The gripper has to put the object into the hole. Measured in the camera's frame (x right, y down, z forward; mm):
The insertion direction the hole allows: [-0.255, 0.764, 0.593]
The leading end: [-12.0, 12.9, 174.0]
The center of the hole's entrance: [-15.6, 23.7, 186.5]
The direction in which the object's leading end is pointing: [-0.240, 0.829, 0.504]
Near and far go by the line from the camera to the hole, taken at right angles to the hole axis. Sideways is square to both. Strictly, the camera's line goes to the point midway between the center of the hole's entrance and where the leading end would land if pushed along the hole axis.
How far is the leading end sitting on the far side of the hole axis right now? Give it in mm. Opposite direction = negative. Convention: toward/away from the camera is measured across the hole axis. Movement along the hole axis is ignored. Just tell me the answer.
-3.3
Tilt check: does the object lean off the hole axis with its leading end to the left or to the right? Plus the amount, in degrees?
2° right
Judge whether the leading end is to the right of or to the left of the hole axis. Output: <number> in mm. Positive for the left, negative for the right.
0.1
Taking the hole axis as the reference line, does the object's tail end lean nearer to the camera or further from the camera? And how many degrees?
6° further
